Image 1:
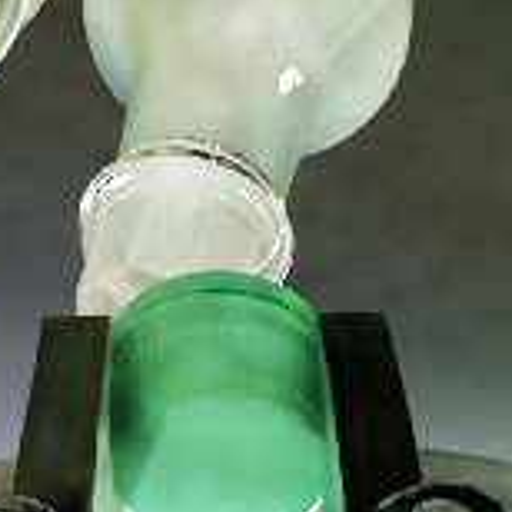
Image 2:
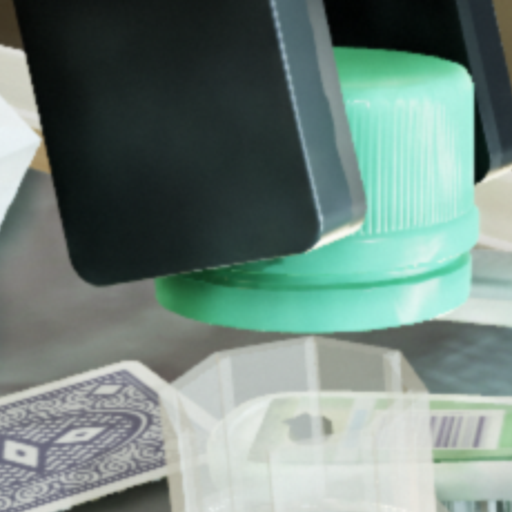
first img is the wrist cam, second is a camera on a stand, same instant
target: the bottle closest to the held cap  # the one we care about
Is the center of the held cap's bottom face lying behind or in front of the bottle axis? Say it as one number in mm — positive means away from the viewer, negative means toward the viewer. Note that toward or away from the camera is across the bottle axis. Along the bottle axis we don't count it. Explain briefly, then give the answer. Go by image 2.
Image 2: leading end at (312, 294), bottle at (292, 391)
Image 1: leading end at (216, 353), bottle at (160, 328)
Let g be the gap along the axis, d the offset away from image 2's camera, and s the offset to the right in image 2
s ≈ 2.3 mm
In image 2 it looks 7.6 mm out along the axis: 0.91 g + 0.42 d = 7.6
In image 1 it looks 1.1 mm out along the axis: 0.7 g - 0.49 d + 0.53 s = 1.1
Solving: g = 5.0 mm, d = 7.3 mm
Final answer: 7.3

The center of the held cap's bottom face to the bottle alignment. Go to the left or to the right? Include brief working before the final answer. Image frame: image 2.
Leading end at (312, 294), bottle at (292, 391)
Gap along the axis ≈ 4.9 mm
Pushed straight on, it lands at (317, 350)
Its miss has a component of 28.8 px to the right
Scale that way ≈ 12.7 px/mm
Offset = 28.8 / 12.7 = 2.3 mm
Final answer: Left

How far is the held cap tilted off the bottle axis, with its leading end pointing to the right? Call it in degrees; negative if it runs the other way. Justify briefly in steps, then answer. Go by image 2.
Leading end at (312, 294)
10 mm back along its center line: (312, 170)
If it were straight, that would be at (302, 175)
The difference has a component of 9.7 px to the right
At about 12.81 px/mm, that's 9.7 / 12.81 = 0.8 mm
Its rear end leans asin(0.8 / 10) = 5° that way, so its leading end points to the left
Final answer: -5

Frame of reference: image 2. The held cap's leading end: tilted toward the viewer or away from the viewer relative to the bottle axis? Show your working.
If it were straight, the held cap would be seen about 67° from end-on
It's seen about 76° from end-on
Its rear end leans 76 - 67 = 9° away from the viewer, so its leading end points toward the viewer
Final answer: Toward

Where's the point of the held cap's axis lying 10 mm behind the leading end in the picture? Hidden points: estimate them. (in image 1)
(217, 416)

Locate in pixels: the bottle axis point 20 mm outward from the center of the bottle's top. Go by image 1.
(125, 453)

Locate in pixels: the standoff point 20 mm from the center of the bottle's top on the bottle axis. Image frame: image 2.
(270, 147)

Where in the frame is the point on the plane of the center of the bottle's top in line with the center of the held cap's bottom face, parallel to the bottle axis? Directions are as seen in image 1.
(223, 324)
